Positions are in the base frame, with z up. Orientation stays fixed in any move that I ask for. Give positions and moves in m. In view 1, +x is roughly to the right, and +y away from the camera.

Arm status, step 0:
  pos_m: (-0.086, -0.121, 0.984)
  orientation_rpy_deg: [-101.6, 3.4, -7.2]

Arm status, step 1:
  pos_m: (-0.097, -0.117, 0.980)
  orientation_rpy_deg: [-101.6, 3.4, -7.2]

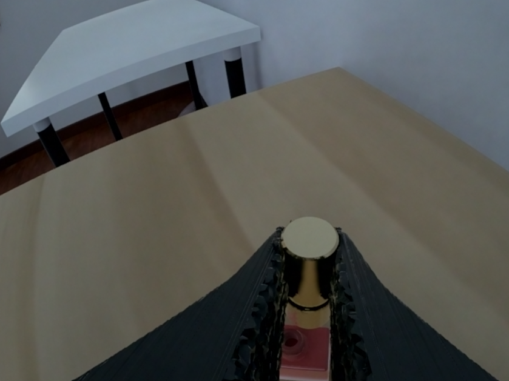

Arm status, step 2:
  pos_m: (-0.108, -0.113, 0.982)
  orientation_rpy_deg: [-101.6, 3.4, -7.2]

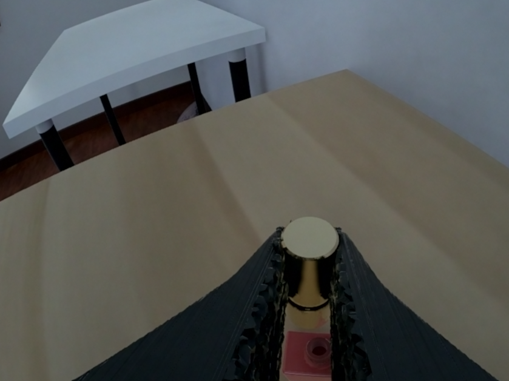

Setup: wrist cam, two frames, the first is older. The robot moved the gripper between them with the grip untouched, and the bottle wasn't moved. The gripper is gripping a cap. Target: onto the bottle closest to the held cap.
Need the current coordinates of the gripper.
(-0.108, -0.113, 0.982)
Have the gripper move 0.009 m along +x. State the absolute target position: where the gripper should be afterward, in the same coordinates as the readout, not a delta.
(-0.099, -0.113, 0.982)
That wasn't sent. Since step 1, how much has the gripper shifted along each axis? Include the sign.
(-0.011, 0.004, 0.002)
